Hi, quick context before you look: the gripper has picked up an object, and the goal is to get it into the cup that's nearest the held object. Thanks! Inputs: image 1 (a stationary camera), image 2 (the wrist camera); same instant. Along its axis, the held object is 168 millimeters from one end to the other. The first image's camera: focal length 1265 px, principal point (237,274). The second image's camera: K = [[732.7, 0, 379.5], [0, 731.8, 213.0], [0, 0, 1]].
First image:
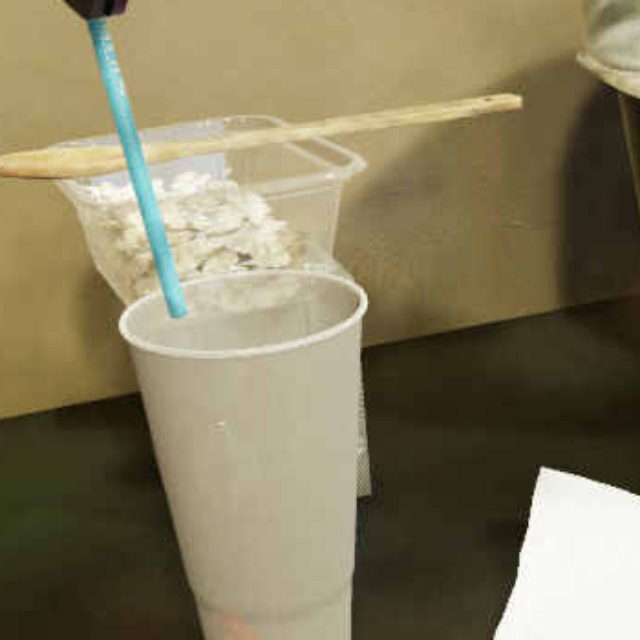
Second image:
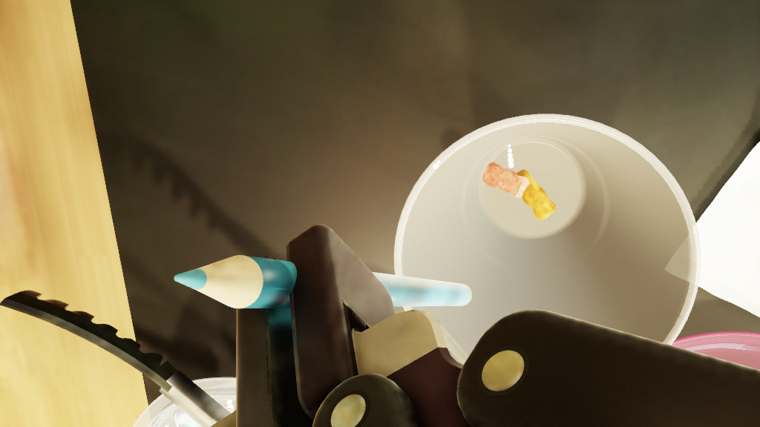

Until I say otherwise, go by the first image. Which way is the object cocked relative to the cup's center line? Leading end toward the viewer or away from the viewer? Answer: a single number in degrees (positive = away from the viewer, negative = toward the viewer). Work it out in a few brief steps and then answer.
If it were straight, the object would be seen about 71° from end-on
It's seen about 88° from end-on
Its tail end leans 88 - 71 = 17° away from the viewer, so its leading end points toward the viewer
Answer: -17
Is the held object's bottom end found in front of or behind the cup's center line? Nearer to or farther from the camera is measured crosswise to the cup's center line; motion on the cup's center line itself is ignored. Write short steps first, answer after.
The first image: leading end at (179,317), cup at (242,307)
The second image: leading end at (461,294), cup at (541,264)
Let g be the gap along the axis, d the offset away from the first image's camera, and s the offset to the right in the first image
s ≈ -24.8 mm
In the first image it looks -1.5 mm out along the axis: 0.95 g + 0.32 d + 0.01 s = -1.5
In the second image it looks 6.7 mm out along the axis: 0.25 g - 0.94 d + 0.25 s = 6.7
Solving: g = 3.0 mm, d = -12.9 mm
Answer: In front
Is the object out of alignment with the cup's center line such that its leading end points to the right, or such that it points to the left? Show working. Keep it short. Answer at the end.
Leading end at (179,317)
50 mm back along its center line: (144,192)
If it were straight, that would be at (164,192)
The difference has a component of 21.3 px to the left
At about 2.64 px/mm, that's 21.3 / 2.64 = 8.1 mm
Its tail end leans asin(8.1 / 50) = 9° that way, so its leading end points to the right
Answer: Right
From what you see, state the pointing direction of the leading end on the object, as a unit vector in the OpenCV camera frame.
[0.27, 0.96, 0.02]
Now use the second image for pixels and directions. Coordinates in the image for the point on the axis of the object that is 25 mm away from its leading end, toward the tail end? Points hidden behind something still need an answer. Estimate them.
(445,293)
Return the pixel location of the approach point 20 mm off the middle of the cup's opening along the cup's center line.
(544,280)
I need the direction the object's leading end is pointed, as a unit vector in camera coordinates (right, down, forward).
[0.31, 0.12, 0.95]
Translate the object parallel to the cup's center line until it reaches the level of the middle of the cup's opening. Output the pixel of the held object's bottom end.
(462,292)
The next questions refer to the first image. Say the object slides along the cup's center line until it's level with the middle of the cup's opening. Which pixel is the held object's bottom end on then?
(180,325)
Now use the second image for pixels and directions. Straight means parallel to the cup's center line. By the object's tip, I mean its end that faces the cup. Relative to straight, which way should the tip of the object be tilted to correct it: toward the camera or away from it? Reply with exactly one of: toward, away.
toward
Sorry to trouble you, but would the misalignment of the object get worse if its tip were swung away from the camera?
Yes
